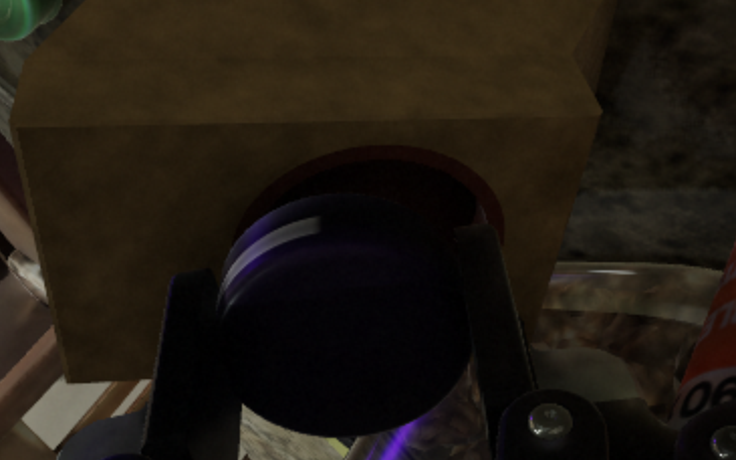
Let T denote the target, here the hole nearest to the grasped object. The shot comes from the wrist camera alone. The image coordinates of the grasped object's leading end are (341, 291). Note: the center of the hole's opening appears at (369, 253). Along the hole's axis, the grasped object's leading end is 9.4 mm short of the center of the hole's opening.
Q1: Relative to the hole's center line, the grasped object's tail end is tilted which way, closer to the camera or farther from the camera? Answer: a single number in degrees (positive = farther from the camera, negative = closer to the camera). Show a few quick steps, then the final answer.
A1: Leading end at (341, 291)
10 mm back along its center line: (343, 332)
If it were straight, that would be at (348, 338)
The difference has a component of 5.9 px closer to the camera
At about 4.08 px/mm, that's 5.9 / 4.08 = 1.4 mm
Its tail end leans asin(1.4 / 10) = 8° that way, so its leading end points farther from the camera
=> -8
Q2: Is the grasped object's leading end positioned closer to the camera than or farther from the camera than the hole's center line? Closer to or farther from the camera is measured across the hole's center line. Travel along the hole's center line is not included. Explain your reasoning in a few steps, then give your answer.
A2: Leading end at (341, 291), hole at (369, 253)
Gap along the axis ≈ 9.4 mm
Pushed straight in, it lands at (335, 251)
Its miss has a component of 7.4 px closer to the camera
Scale that way ≈ 4.03 px/mm
Offset = 7.4 / 4.03 = 1.8 mm
=> Closer
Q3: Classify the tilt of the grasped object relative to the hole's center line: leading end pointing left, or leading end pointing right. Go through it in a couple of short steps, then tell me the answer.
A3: Leading end at (341, 291)
10 mm back along its center line: (343, 332)
If it were straight, that would be at (348, 338)
The difference has a component of 4.4 px left
At about 6.37 px/mm, that's 4.4 / 6.37 = 0.7 mm
Its tail end leans asin(0.7 / 10) = 4° that way, so its leading end points right
=> Right
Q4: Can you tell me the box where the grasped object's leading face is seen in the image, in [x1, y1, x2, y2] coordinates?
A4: [220, 191, 461, 378]
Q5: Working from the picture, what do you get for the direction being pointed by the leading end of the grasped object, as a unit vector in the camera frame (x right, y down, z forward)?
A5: [-0.03, -0.56, 0.83]
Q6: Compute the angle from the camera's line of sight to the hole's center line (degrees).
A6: 46
